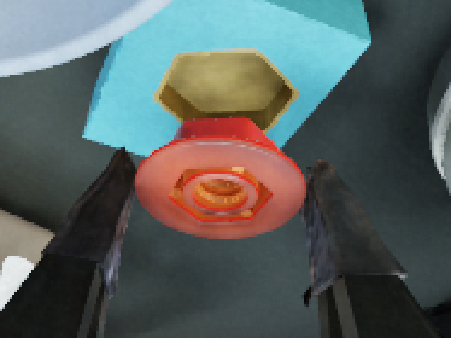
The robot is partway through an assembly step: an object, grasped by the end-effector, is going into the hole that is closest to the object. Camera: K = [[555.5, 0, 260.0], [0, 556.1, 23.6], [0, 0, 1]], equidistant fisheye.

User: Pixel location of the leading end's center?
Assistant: [221, 153]
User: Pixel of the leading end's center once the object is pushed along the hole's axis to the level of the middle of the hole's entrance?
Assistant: [224, 96]
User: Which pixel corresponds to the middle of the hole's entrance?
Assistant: [225, 96]
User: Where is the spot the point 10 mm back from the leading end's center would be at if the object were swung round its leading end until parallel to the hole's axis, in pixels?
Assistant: [220, 190]
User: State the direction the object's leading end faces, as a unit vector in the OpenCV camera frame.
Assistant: [-0.01, -0.60, 0.80]
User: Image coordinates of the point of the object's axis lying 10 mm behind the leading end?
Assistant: [220, 188]
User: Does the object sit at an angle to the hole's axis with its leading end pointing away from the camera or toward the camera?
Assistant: away
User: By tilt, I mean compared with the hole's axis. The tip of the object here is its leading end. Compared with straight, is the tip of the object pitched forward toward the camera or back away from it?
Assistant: The tip is pitched back away from the camera.
